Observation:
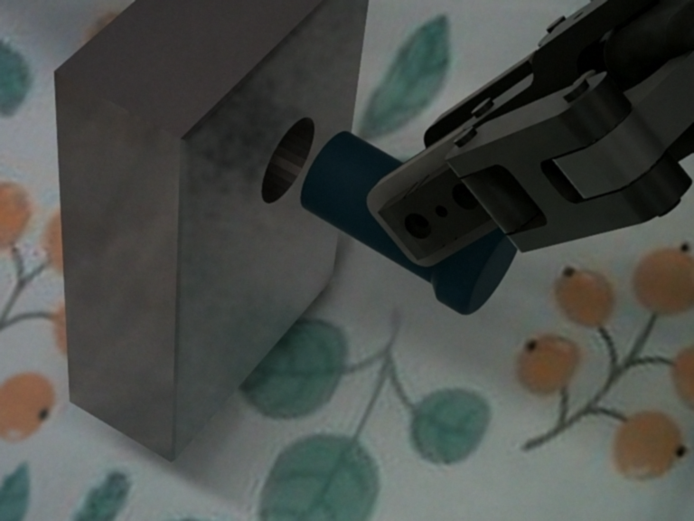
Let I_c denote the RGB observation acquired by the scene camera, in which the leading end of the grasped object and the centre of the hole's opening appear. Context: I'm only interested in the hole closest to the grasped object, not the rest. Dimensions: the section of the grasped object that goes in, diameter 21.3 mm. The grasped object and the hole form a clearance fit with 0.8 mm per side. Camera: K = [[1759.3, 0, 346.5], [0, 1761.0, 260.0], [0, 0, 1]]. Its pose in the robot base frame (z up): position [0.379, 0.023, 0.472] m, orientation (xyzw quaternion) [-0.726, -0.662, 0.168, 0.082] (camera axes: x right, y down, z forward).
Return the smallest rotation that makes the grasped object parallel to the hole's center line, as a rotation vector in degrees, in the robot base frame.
[0, 0, 2]
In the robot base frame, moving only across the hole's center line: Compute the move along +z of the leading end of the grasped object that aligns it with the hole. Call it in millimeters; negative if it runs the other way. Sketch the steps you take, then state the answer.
Move toward the bottom of the picture ≈ 2.2 mm, along [0.78, -0.56, -0.27]
Move to the far side ≈ -1.6 mm, along [-0.22, 0.16, -0.96]
z: 2.2 × -0.27 + -1.6 × -0.96 = 0.9 mm
=> 0.9
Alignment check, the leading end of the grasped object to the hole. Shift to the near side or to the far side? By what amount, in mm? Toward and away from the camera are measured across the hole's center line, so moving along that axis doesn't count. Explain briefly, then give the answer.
Leading end at (325, 169), hole at (288, 160)
Gap along the axis ≈ 8.9 mm
Pushed straight in, it lands at (294, 153)
Its miss has a component of 2.2 px to the far side
Scale that way ≈ 1.42 px/mm
Offset = 2.2 / 1.42 = 1.5 mm
=> 1.5 mm to the near side
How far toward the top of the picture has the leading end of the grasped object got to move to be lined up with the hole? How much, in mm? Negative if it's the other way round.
-2.2
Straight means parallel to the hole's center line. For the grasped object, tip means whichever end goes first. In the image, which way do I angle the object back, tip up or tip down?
Tip down
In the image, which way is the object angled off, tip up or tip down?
Tip up
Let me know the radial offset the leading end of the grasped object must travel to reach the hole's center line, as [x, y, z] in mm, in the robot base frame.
[2.1, -1.5, 0.9]
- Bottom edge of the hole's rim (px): (266, 203)
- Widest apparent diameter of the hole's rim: 95 px
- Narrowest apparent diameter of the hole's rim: 33 px
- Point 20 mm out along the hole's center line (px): (358, 197)
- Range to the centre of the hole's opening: 42.5 cm
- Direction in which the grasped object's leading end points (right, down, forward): [-0.82, -0.49, 0.30]
